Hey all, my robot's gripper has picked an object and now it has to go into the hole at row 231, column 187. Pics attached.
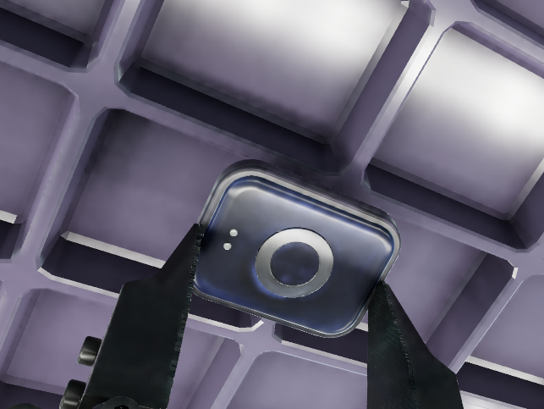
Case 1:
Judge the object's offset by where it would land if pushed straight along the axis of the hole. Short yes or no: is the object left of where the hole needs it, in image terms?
No

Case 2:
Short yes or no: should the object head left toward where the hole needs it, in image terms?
Yes

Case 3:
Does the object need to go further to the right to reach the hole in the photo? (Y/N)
N

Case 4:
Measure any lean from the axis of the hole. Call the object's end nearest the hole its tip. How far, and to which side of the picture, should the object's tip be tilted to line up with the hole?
2° to the left

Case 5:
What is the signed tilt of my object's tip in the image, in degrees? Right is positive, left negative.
2°

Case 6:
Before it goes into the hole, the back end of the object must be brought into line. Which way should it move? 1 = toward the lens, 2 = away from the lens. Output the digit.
2

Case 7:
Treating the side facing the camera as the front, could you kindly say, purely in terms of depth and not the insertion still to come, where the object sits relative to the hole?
In front of it
